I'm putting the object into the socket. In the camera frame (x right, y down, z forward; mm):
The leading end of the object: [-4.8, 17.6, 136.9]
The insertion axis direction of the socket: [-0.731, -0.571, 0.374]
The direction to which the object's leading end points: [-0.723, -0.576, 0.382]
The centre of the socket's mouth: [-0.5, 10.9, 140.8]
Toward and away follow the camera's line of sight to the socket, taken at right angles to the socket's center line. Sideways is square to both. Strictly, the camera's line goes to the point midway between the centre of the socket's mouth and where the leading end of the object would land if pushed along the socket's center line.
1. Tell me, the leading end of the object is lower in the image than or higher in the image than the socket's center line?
Lower

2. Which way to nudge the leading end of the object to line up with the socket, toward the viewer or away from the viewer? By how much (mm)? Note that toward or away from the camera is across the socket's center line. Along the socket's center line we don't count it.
2.6 mm away

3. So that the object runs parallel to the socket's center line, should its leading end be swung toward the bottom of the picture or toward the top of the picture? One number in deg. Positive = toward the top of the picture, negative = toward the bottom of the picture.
-1
